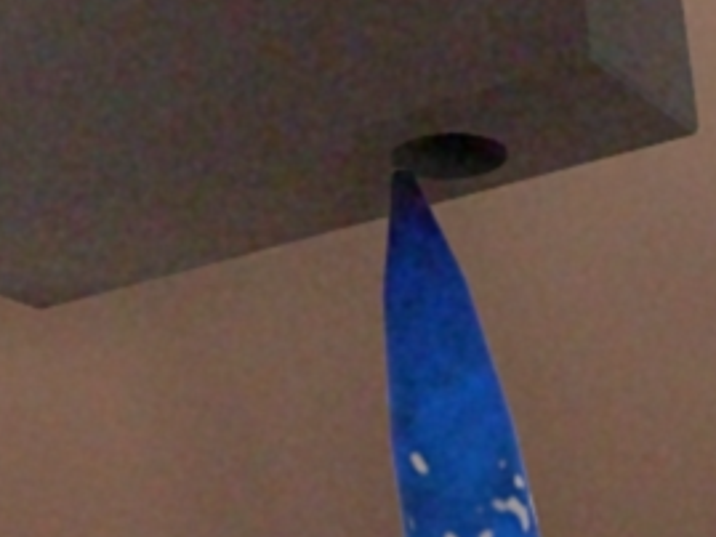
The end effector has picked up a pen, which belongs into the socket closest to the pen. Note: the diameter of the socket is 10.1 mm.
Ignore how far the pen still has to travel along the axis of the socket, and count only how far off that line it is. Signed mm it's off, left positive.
4.0 mm
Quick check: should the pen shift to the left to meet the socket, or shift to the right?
It should shift to the right.
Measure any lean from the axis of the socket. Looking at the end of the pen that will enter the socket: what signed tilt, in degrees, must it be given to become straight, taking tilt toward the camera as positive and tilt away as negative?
-16°
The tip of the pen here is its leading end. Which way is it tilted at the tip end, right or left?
left
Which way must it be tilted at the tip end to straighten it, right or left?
right
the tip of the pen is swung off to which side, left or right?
left
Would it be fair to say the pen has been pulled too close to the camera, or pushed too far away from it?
pushed
